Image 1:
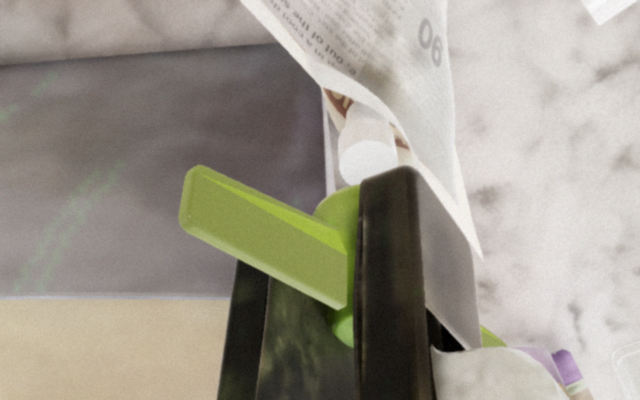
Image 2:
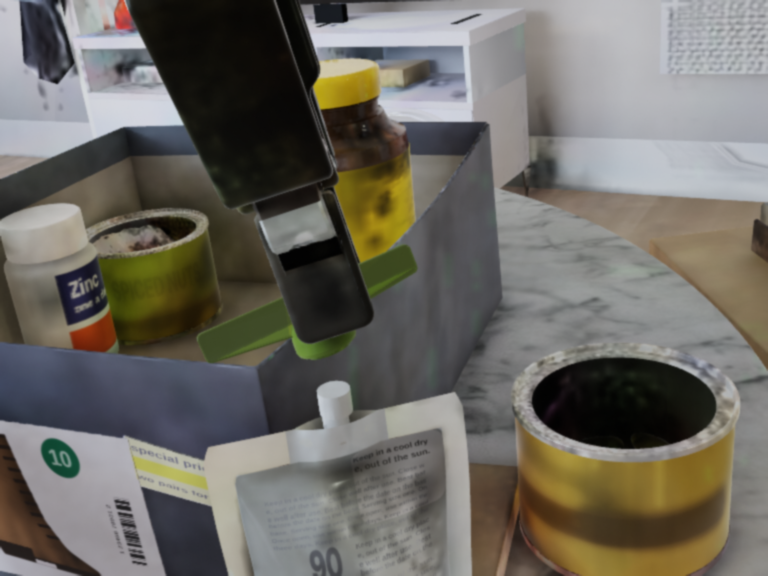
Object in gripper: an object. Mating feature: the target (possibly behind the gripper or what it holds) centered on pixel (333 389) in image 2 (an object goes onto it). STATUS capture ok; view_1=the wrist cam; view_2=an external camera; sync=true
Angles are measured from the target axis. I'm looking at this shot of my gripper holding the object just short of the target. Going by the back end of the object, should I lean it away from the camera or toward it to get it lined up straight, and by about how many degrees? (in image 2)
Toward the camera, 10.2°
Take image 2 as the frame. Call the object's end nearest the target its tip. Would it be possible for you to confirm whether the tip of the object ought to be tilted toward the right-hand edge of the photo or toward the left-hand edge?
It ought to be tilted toward the left-hand edge.
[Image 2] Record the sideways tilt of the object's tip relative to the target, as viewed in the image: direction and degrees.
Right, 13.7°
